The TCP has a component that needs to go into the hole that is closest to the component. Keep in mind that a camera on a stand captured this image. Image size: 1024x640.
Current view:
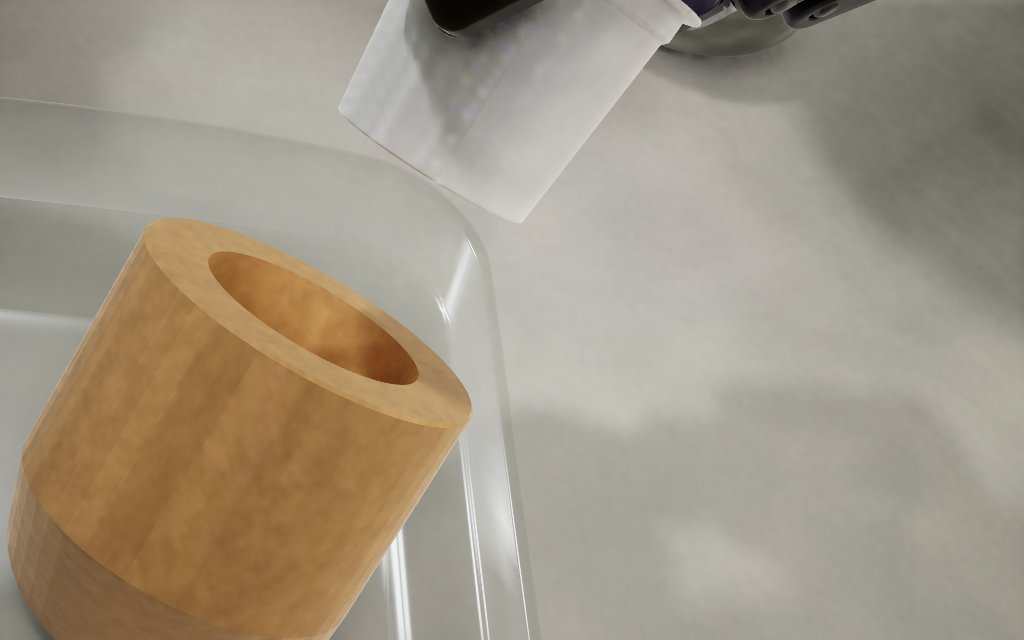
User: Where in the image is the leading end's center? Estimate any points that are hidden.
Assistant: (430, 165)
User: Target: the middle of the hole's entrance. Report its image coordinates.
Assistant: (315, 316)
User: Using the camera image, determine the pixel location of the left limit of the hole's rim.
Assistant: (211, 254)
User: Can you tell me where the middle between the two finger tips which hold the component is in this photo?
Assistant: (466, 23)
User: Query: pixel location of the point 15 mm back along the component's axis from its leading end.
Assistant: (477, 89)
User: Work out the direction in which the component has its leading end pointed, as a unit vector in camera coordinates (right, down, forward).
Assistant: [-0.53, 0.83, 0.16]
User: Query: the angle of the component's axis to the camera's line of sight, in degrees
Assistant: 84
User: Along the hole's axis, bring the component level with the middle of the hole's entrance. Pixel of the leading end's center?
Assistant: (332, 328)
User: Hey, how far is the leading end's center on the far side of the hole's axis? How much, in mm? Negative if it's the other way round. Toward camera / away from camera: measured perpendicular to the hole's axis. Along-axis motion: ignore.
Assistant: -0.9
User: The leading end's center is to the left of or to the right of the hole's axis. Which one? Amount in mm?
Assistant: 3.4 mm right
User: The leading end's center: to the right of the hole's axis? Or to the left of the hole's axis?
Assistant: Right
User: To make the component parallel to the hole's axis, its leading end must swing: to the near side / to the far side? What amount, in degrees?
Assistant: 1 degree to the far side
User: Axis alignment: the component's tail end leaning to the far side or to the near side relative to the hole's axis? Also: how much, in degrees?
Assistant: 1 degree to the far side
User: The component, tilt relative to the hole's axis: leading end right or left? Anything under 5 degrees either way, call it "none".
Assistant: none
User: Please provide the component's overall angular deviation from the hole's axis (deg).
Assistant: 1
